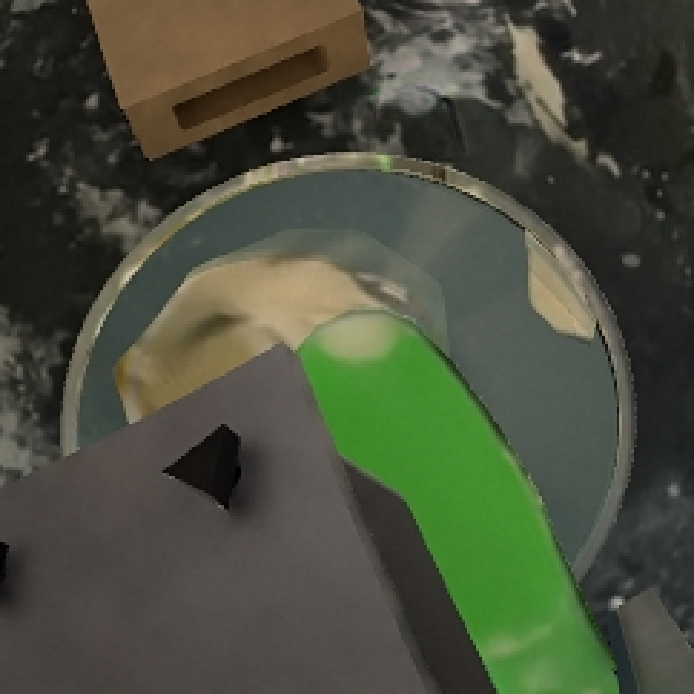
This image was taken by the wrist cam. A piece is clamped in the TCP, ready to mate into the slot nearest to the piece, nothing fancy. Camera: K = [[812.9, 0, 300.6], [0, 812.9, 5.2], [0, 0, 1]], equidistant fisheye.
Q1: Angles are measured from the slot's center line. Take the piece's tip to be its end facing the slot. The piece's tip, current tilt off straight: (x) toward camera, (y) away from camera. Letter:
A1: x

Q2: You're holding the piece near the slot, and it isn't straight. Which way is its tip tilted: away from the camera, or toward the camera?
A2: toward

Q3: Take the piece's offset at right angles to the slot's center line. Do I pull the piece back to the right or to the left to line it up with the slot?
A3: right

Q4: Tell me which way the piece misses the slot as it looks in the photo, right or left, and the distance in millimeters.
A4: Left, 4.8 millimeters

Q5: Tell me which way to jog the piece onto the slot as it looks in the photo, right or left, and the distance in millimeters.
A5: Right, 4.8 millimeters
